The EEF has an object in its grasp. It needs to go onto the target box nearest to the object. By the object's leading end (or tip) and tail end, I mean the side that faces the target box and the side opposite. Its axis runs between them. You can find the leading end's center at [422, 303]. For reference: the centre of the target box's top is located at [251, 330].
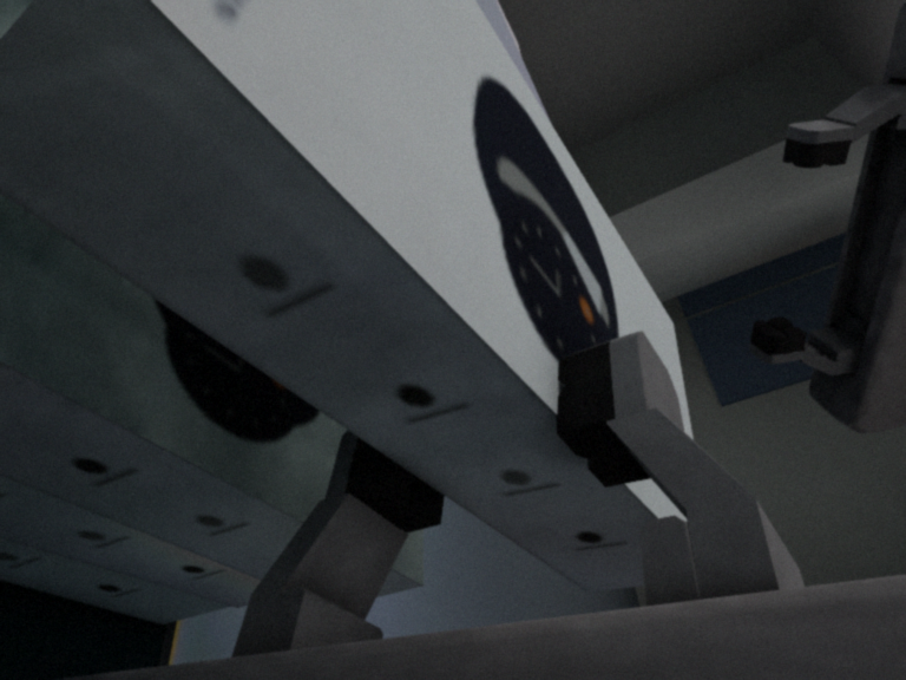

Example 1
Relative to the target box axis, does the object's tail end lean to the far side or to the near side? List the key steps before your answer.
If it were straight, the object would be seen about 69° from end-on
It's seen about 59° from end-on
Its tail end leans 69 - 59 = 10° to the near side, so its leading end points to the far side
Answer: near side
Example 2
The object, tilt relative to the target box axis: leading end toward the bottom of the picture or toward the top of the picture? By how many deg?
up, 1°
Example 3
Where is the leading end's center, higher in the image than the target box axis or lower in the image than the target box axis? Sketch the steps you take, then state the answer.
Leading end at [422, 303], target box at [251, 330]
Gap along the axis ≈ 43.5 mm
Pushed straight on, it lands at [272, 368]
Its miss has a component of 43.7 px toward the bottom of the picture
Scale that way ≈ 4.1 px/mm
Offset = 43.7 / 4.1 = 10.7 mm
Answer: lower
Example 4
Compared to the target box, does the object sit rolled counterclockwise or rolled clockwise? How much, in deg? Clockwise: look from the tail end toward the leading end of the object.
clockwise, 2°
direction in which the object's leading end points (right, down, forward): [-0.82, 0.29, 0.49]
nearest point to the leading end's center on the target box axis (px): [401, 259]
